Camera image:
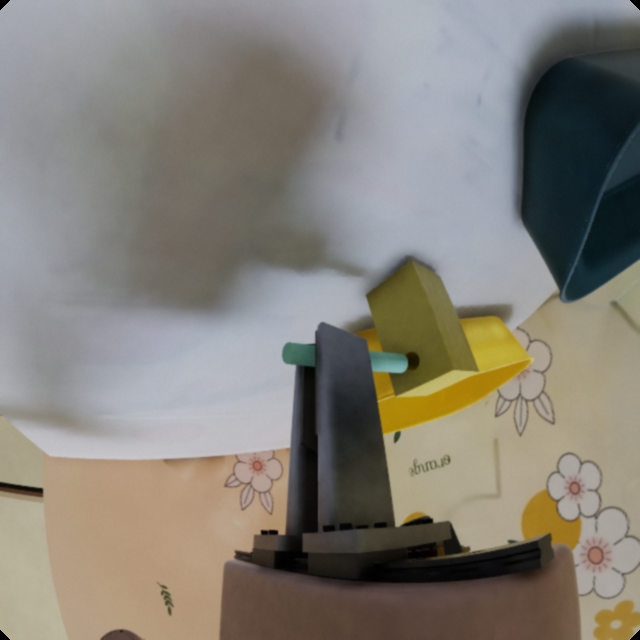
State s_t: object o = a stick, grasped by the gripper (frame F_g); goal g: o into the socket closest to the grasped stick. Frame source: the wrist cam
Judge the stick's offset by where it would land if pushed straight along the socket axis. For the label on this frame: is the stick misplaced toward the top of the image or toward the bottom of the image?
Bottom

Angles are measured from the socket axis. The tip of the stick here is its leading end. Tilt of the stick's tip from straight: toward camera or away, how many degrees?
Toward, 4°

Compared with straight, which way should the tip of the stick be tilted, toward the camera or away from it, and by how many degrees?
Away from the camera, 4°

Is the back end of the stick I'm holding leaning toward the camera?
No.

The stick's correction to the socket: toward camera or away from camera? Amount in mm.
Toward camera, 2.0 mm.

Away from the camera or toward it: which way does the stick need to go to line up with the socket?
toward

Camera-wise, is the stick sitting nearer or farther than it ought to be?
farther
